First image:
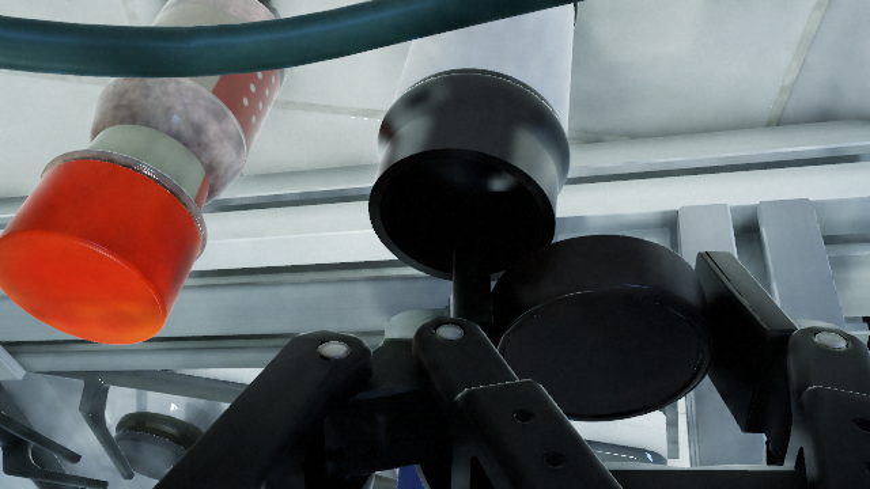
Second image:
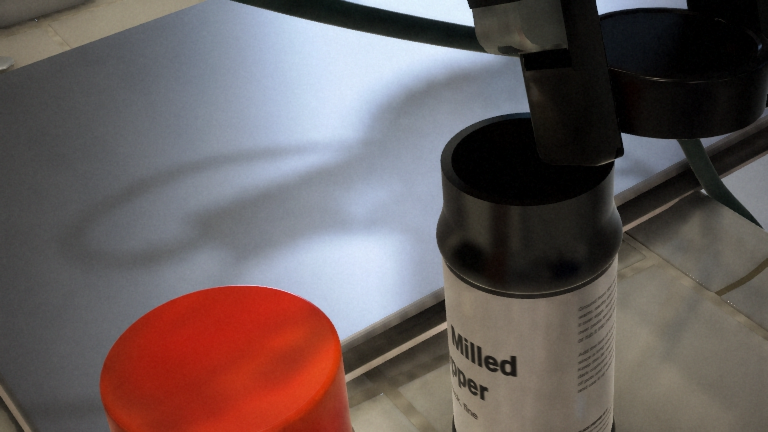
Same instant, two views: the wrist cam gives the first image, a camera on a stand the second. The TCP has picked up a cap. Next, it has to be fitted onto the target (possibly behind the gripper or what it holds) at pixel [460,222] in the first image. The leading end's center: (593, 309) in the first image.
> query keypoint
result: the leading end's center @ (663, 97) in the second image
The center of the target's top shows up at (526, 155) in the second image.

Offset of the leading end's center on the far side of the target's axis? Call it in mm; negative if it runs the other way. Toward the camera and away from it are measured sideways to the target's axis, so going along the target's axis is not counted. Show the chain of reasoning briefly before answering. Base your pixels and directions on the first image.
The first image: leading end at (593, 309), target at (460, 222)
The second image: leading end at (663, 97), target at (526, 155)
Let g be the gap along the axis, d the offset away from the first image's camera, and s the offset to the right in the first image
s ≈ 29.6 mm
In the first image it looks 13.5 mm out along the axis: 0.72 g + 0.69 d - 0.09 s = 13.5
In the second image it looks 12.8 mm out along the axis: 0.84 g - 0.41 d + 0.34 s = 12.8
Solving: g = 9.7 mm, d = 13.3 mm
=> 13.3
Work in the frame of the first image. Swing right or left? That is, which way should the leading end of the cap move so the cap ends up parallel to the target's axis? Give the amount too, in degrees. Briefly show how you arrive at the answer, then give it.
Leading end at (593, 309)
10 mm back along its center line: (598, 347)
If it were straight, that would be at (593, 348)
The difference has a component of 5.0 px right
At about 5.01 px/mm, that's 5.0 / 5.01 = 1.0 mm
Its back end leans asin(1.0 / 10) = 6° that way, so its leading end points left
=> 6° right
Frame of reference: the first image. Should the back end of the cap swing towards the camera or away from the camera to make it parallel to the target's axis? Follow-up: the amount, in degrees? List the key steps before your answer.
Leading end at (593, 309)
10 mm back along its center line: (598, 347)
If it were straight, that would be at (593, 348)
The difference has a component of 1.3 px towards the camera
At about 2.93 px/mm, that's 1.3 / 2.93 = 0.4 mm
Its back end leans asin(0.4 / 10) = 2° that way, so its leading end points away from the camera
=> 2° away
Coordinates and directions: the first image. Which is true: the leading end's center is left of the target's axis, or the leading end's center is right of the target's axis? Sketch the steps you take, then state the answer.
Leading end at (593, 309), target at (460, 222)
Gap along the axis ≈ 9.6 mm
Pushed straight on, it lands at (593, 275)
Its miss has a component of 137.5 px right
Scale that way ≈ 4.65 px/mm
Offset = 137.5 / 4.65 = 29.6 mm
=> Right
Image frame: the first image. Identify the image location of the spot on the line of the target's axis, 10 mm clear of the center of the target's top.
(454, 256)
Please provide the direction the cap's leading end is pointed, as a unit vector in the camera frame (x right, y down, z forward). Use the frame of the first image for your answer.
[0.05, -0.70, 0.71]
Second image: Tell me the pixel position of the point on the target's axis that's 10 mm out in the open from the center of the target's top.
(526, 118)
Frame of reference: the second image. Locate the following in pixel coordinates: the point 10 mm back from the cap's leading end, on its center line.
(667, 56)
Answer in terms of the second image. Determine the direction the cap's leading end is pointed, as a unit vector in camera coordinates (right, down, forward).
[0.02, 0.87, 0.50]
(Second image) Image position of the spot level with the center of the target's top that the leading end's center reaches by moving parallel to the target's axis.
(661, 133)
